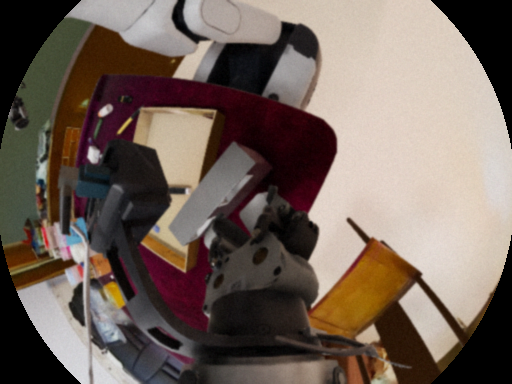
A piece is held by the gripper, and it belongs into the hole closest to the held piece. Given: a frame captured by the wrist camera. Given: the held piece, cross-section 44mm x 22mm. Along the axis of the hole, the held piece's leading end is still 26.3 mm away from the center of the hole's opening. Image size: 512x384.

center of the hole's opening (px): (235, 190)
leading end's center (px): (254, 202)
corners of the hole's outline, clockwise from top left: (244, 177), (251, 177), (228, 202), (220, 204)
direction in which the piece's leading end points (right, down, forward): [-0.53, -0.78, 0.33]
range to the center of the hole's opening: 21.9 cm
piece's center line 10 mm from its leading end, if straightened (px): (260, 208)
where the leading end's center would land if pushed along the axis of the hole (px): (238, 186)
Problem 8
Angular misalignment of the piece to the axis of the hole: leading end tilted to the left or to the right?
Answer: right
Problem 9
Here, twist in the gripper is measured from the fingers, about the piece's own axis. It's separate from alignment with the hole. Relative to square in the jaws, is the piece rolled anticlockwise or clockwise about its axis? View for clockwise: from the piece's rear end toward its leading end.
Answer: anticlockwise
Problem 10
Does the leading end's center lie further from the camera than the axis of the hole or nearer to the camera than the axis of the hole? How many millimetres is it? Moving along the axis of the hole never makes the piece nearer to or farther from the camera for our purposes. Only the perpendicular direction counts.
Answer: Can't tell exactly from this view: probably between 9 mm nearer and 13 mm further. A closer look or another angle would help.
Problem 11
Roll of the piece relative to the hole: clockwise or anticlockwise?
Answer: anticlockwise
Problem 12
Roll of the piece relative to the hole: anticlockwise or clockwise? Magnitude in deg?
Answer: 16 degrees anticlockwise
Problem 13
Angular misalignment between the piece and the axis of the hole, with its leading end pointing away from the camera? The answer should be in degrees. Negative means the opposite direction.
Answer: +10
